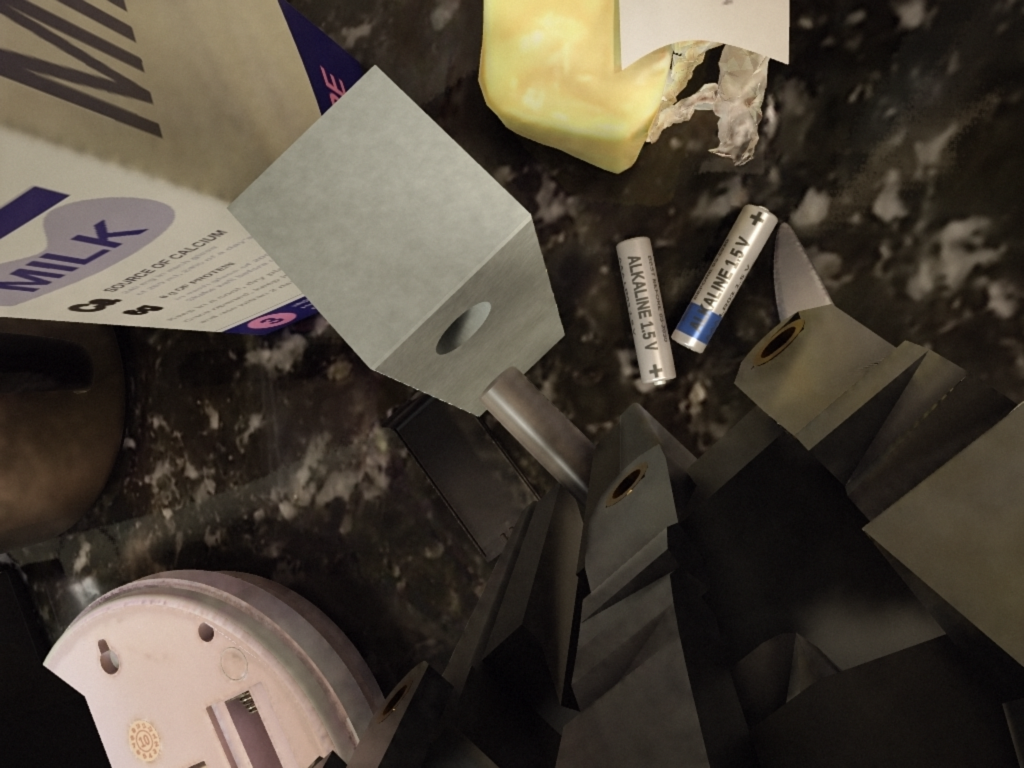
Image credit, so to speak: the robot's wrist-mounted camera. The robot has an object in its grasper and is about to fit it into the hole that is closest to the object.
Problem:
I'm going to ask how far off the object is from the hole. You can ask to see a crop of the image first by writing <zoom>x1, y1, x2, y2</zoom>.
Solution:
<zoom>350, 250, 670, 570</zoom>
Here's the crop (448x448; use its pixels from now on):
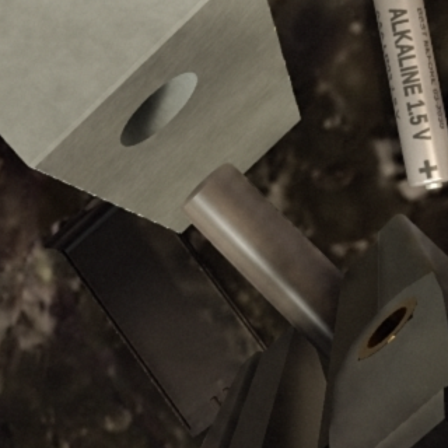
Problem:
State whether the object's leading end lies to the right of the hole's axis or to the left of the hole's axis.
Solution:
Left
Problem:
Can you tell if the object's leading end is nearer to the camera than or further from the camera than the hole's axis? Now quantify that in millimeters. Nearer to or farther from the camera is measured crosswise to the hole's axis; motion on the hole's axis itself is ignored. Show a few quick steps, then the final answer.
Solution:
Leading end at (203, 184), hole at (159, 110)
Gap along the axis ≈ 11.9 mm
Pushed straight in, it lands at (149, 127)
Its miss has a component of 5.9 px further from the camera
Scale that way ≈ 2.1 px/mm
Offset = 5.9 / 2.1 = 2.8 mm
So: 2.8 mm further
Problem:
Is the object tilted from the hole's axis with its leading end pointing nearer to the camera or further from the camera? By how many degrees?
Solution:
5° nearer
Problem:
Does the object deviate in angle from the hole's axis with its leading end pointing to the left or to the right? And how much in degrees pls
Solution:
1° left
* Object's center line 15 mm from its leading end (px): (275, 257)
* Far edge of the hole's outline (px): (169, 121)
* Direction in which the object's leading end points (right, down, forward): [-0.70, -0.70, 0.11]
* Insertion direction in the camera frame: [-0.68, -0.71, 0.20]
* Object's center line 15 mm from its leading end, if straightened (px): (273, 258)
